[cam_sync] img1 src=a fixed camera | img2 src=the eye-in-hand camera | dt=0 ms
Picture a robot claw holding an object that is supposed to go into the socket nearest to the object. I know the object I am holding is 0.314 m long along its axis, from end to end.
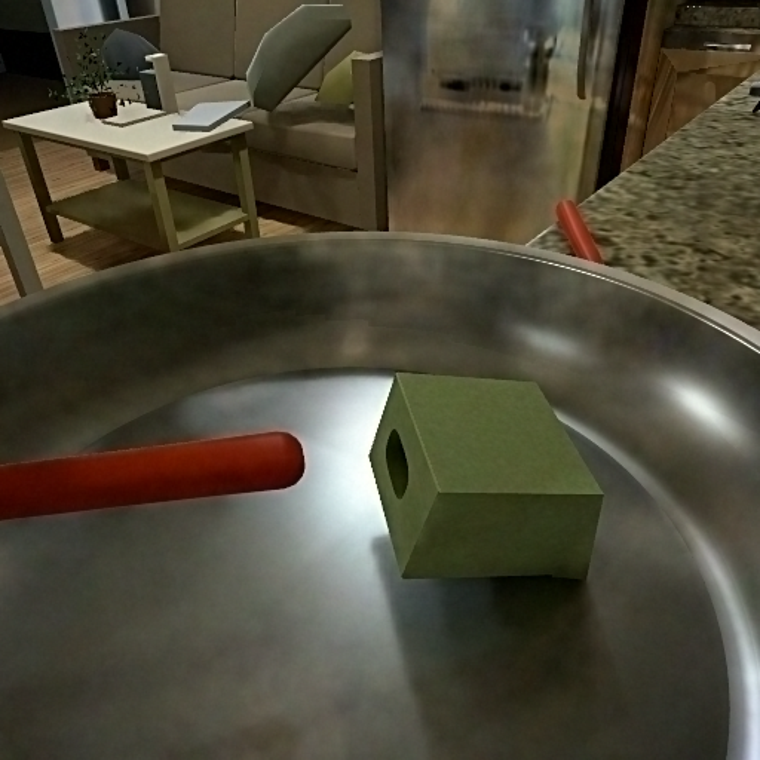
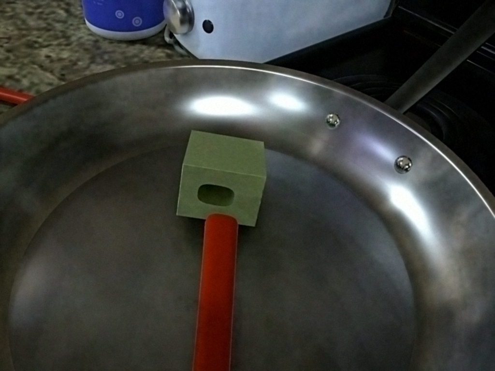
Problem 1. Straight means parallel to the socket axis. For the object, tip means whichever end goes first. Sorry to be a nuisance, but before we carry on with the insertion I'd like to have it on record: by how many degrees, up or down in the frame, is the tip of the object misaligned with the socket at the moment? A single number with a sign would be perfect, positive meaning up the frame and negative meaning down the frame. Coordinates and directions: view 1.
+8.4°
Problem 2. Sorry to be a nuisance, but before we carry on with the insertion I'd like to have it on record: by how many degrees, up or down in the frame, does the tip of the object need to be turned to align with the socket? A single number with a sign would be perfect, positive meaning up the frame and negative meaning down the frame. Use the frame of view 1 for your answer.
-8.4°
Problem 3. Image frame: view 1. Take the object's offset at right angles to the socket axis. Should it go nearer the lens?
No
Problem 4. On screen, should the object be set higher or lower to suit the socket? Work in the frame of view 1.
lower
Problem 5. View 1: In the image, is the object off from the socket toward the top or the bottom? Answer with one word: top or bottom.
top
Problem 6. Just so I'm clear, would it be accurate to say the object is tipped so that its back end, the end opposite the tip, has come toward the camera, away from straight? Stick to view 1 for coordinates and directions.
No
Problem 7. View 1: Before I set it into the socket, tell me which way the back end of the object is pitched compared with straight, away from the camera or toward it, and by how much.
Away from the camera by 6.7°
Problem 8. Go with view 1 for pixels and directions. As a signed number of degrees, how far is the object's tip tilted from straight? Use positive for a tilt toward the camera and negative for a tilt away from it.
+6.7°
